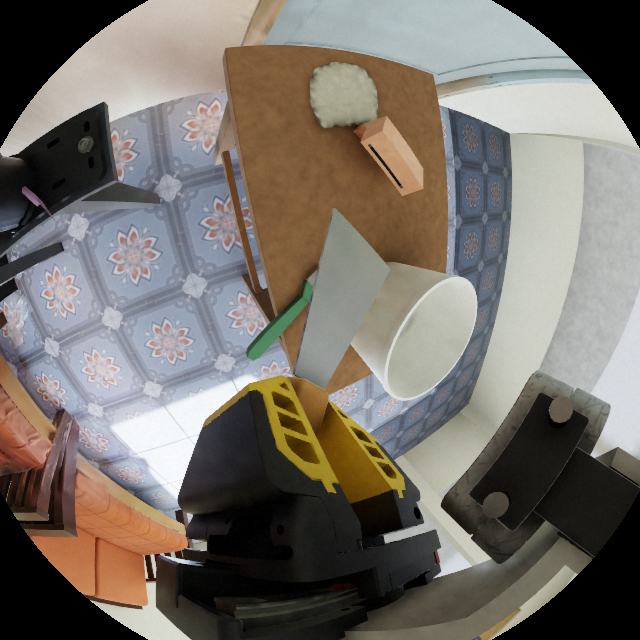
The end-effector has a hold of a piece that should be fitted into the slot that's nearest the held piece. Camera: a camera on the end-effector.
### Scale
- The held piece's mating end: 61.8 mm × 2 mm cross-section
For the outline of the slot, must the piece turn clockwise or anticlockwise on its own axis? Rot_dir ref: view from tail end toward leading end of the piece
Clockwise

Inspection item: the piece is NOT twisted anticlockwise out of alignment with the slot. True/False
False

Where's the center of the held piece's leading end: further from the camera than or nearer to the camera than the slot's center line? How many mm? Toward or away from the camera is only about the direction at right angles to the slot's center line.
Nearer, 38.0 mm

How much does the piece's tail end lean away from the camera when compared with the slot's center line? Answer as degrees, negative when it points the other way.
-4.0

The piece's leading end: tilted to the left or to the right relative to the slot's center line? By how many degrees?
Right, 4.3°
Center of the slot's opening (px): (386, 167)
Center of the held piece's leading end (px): (364, 240)
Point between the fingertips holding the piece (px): (297, 393)
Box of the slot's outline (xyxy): [369, 146, 401, 186]
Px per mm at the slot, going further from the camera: 0.7
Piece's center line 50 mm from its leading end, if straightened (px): (347, 304)
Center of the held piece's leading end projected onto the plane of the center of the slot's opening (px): (388, 139)
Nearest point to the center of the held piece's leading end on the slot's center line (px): (362, 271)
